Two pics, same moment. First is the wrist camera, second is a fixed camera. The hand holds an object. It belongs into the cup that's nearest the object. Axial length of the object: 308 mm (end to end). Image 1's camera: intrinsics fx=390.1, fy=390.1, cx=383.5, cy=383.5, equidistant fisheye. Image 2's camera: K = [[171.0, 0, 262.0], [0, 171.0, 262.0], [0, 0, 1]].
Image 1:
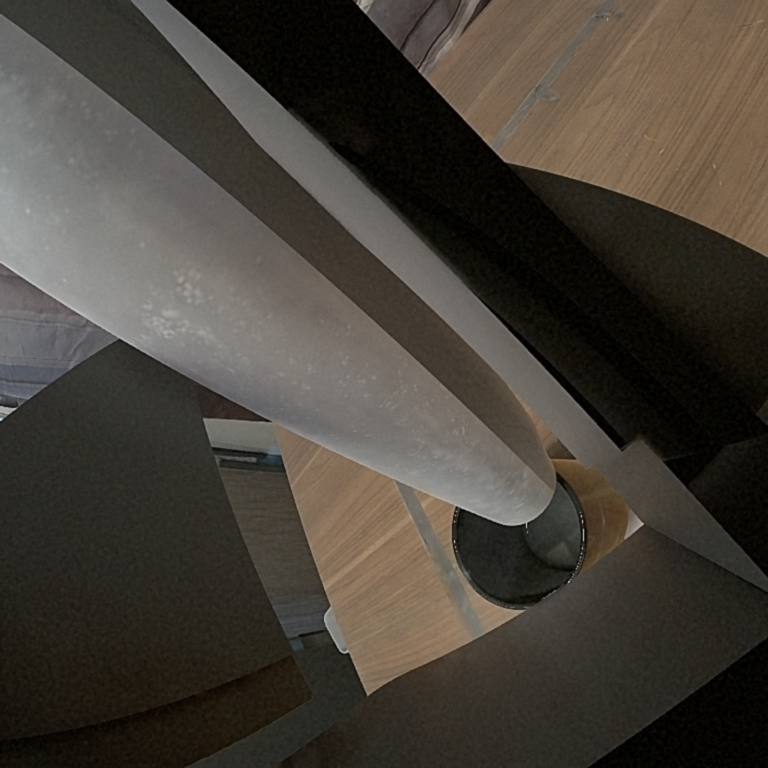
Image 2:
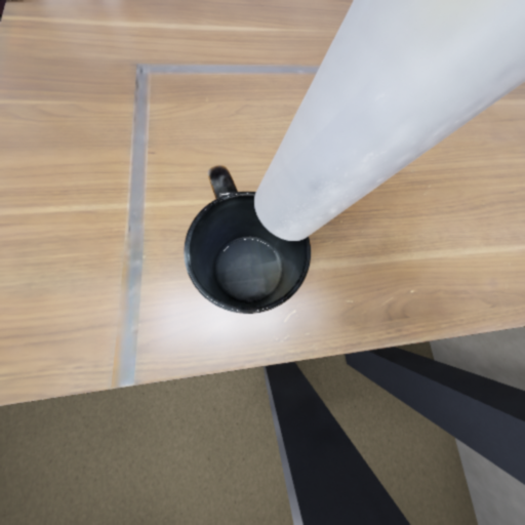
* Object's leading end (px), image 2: [285, 210]
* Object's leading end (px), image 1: [515, 483]
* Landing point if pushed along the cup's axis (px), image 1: [527, 482]
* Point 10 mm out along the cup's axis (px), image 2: [249, 243]

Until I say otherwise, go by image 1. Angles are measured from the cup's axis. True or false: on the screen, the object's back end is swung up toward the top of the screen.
True

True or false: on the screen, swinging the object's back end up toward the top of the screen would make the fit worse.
True
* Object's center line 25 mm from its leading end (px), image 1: [500, 472]
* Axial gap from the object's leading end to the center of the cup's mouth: 14.3 mm
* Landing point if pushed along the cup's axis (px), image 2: [281, 219]
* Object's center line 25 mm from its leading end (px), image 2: [308, 184]
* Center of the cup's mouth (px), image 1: [512, 536]
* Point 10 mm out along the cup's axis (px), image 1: [503, 538]

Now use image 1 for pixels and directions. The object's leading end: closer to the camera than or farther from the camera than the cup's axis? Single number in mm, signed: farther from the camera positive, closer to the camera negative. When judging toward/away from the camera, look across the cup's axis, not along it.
-15.2

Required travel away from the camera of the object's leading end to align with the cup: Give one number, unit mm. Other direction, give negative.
15.2
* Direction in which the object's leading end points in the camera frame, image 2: [-0.37, 0.30, 0.88]
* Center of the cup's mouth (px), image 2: [249, 247]

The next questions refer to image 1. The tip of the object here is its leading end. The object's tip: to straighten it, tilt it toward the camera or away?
Toward, by 14°.

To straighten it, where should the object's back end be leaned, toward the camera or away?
It should be leaned away from the camera.
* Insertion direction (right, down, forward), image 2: [-0.08, 0.20, 0.98]
